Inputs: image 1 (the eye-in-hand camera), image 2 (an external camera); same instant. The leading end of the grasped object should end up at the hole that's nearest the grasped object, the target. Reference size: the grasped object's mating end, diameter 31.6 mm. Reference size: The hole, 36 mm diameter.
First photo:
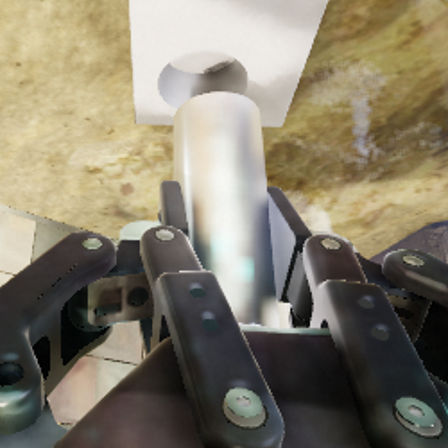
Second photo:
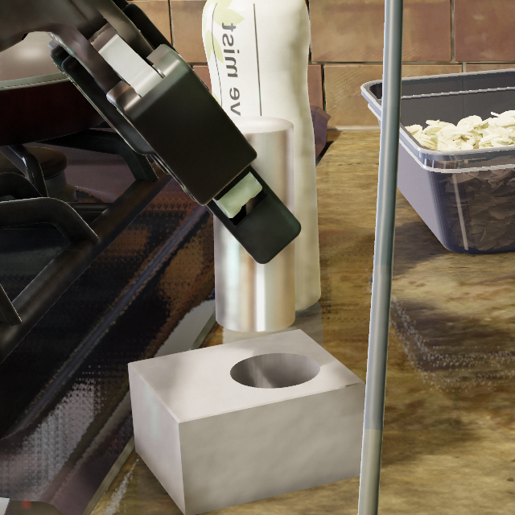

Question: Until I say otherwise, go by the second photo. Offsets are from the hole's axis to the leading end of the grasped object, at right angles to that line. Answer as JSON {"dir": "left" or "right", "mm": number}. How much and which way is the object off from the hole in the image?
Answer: {"dir": "left", "mm": 6.6}

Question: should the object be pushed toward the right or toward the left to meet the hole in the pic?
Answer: toward the right

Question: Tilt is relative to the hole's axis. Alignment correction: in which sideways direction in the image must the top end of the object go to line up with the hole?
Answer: Left

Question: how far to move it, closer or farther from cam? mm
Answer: closer, 2.1 mm

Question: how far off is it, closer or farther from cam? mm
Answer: farther, 2.1 mm

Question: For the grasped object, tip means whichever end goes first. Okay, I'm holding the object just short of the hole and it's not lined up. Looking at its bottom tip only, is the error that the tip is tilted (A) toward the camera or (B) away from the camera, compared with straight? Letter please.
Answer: A

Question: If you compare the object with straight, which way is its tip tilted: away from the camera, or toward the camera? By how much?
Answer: Toward the camera, 1.7 degrees
